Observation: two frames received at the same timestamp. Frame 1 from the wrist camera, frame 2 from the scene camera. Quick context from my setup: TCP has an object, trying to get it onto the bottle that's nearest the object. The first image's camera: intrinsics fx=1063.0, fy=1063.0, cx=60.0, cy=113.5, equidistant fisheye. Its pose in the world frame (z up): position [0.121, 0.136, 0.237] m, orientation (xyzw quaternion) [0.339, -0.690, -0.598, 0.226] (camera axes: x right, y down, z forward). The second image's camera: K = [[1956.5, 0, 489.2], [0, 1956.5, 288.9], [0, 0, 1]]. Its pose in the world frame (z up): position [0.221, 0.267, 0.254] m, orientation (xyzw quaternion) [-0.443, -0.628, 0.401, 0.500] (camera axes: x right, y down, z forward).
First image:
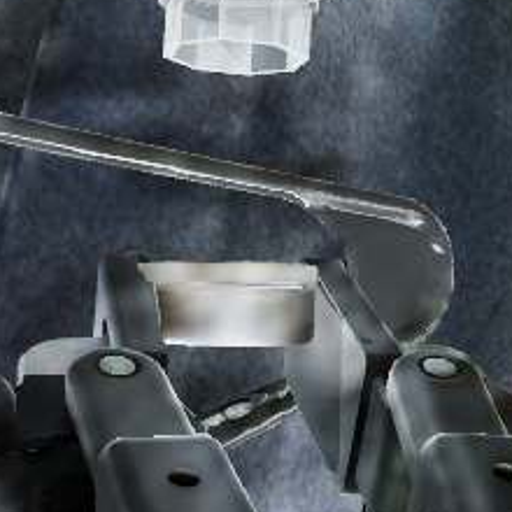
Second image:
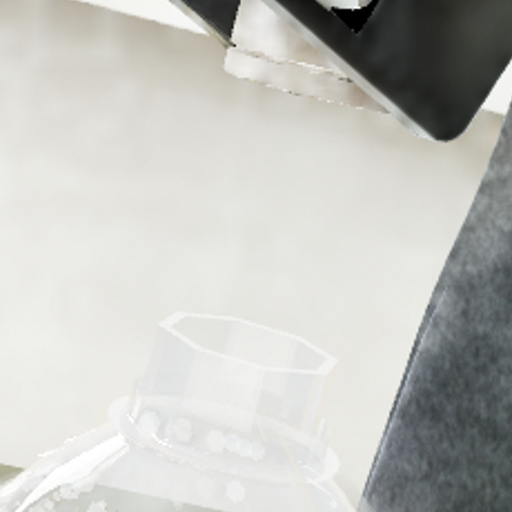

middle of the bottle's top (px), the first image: (235, 57)
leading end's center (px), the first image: (225, 266)
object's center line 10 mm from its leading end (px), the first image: (224, 330)
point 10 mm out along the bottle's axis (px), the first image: (231, 120)
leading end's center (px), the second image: (337, 96)
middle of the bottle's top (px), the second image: (250, 342)
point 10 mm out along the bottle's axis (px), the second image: (270, 266)
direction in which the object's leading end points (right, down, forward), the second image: [-0.23, 0.96, 0.14]
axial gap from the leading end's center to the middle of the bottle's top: 32 mm
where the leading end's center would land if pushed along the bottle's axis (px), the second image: (271, 341)
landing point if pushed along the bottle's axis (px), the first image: (239, 64)
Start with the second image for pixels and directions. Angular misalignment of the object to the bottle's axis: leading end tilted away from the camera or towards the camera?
towards
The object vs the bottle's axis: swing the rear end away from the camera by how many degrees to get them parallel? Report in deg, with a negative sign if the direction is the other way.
-3
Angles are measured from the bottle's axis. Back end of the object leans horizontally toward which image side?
Left
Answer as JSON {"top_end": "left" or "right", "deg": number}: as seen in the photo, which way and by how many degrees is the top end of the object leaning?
{"top_end": "left", "deg": 2}
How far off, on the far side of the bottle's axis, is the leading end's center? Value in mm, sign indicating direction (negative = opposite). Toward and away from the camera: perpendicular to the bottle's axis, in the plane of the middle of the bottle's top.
4
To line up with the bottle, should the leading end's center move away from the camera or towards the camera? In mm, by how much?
towards, 4 mm
